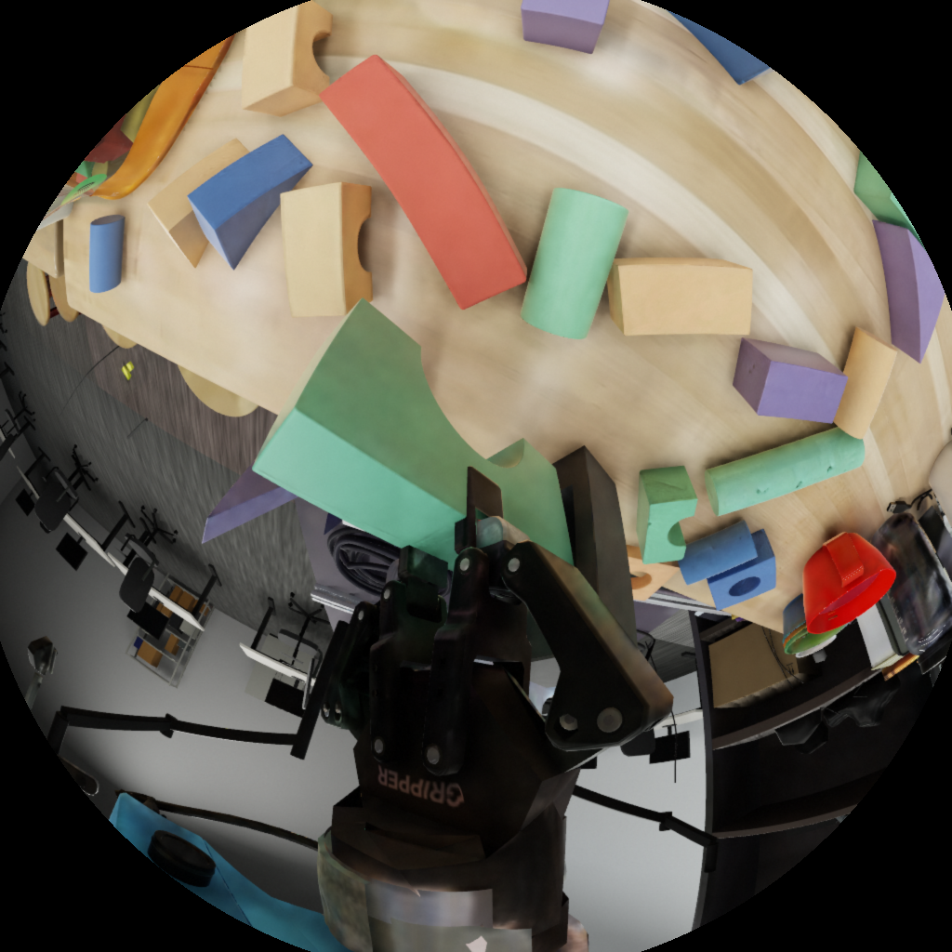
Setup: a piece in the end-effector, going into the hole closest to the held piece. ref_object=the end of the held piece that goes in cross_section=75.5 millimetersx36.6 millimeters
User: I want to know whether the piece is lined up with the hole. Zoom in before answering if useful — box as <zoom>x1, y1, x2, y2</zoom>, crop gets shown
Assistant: <zoom>220, 210, 640, 630</zoom>
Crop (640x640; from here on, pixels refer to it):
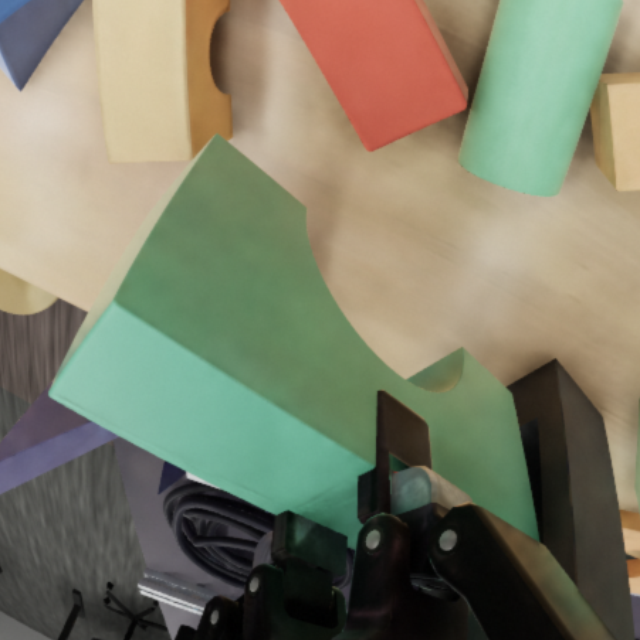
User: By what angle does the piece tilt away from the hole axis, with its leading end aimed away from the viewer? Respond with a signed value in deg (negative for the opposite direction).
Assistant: 14
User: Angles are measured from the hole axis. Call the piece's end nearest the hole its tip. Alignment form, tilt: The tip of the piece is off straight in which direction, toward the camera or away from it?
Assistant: The tip is off straight by 14° away from the camera.
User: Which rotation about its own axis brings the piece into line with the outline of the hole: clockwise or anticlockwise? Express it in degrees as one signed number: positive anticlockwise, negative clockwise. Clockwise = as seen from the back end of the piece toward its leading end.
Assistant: -1
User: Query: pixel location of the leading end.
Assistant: [487, 487]
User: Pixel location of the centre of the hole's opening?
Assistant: [502, 501]
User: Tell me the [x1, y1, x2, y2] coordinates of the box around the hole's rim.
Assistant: [457, 417, 544, 597]
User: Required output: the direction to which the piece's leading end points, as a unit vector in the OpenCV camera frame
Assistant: [0.66, 0.47, 0.59]
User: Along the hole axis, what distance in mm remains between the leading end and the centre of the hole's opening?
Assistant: 10.0 mm
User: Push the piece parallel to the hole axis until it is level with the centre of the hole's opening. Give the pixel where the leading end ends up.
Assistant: [502, 500]
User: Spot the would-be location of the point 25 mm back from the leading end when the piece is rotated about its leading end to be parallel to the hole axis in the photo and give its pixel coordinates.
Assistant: [446, 451]
